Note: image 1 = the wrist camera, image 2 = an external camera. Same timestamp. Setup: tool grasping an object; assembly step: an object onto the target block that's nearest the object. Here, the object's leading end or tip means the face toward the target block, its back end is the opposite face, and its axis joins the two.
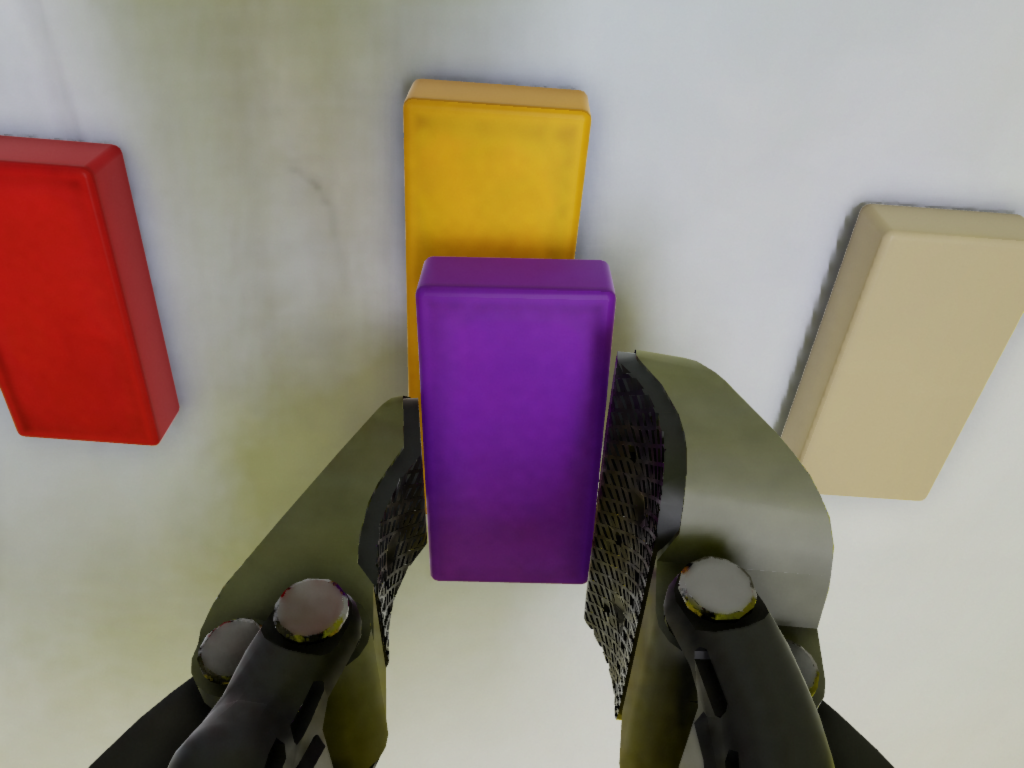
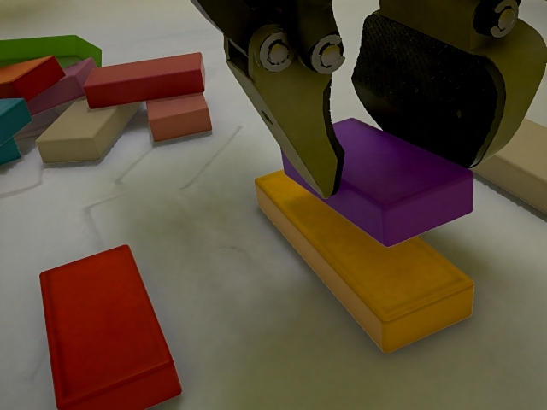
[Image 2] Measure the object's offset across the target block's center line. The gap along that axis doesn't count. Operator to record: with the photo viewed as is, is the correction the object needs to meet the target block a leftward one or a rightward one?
Leftward
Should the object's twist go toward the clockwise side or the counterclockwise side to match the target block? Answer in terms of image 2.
clockwise
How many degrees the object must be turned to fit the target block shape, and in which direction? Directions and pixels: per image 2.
3° clockwise
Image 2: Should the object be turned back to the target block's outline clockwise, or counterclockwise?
clockwise
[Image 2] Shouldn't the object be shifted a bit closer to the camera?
No
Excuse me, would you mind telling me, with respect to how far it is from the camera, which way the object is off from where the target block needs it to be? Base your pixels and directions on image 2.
Too near the camera
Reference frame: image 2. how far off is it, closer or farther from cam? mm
closer, 1.7 mm
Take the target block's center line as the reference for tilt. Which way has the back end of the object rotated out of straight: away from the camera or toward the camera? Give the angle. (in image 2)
Away from the camera, 4°
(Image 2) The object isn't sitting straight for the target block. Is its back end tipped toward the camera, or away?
Away
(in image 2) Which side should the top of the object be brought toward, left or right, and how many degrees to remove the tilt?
Right, 2°
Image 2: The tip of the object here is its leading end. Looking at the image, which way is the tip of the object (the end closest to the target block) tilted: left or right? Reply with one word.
right
